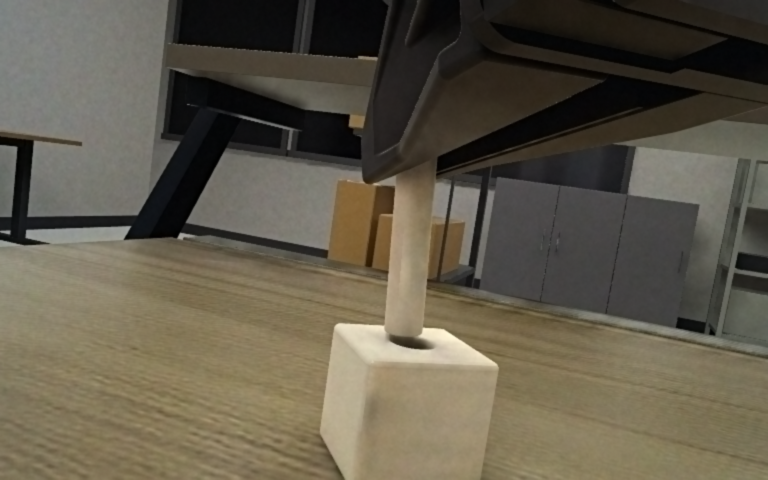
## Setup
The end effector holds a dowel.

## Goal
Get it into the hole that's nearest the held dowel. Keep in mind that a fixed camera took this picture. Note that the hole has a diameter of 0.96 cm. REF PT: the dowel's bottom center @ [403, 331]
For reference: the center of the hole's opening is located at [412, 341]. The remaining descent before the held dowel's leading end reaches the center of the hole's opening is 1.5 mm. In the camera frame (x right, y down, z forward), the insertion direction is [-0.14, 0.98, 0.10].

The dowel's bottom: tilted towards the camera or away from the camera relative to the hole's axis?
away

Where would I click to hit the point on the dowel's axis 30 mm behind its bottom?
[413, 202]

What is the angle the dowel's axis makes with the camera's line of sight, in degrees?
74.2°

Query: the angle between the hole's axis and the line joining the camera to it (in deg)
75.5°

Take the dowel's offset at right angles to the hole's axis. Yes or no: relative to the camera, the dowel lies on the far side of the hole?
Yes

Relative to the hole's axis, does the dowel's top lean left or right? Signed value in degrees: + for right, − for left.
-3.7

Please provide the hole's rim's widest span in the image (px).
45 px

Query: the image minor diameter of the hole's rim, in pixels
11 px

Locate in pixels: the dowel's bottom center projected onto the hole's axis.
[413, 335]
